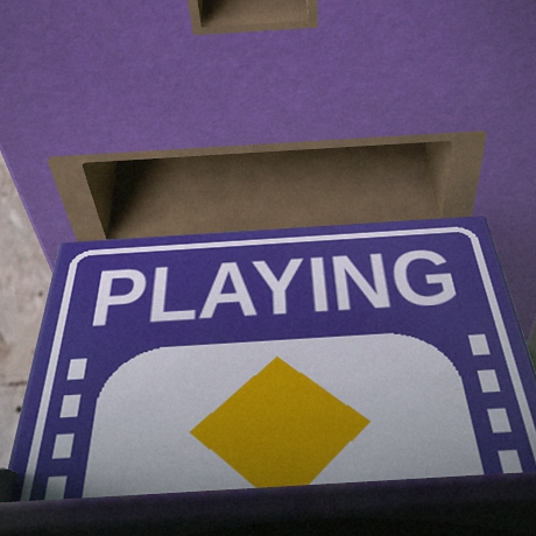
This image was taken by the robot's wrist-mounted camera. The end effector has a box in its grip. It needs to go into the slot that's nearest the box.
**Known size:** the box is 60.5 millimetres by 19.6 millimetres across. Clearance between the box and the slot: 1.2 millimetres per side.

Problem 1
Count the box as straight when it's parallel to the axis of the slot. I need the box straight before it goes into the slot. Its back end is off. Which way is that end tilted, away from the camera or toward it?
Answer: Toward the camera.

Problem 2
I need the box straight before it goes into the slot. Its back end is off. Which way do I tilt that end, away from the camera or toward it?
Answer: Away from the camera.

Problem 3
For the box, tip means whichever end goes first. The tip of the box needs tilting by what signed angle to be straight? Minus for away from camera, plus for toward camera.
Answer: +7°

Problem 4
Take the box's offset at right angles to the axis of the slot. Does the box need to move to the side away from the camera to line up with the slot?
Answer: Yes
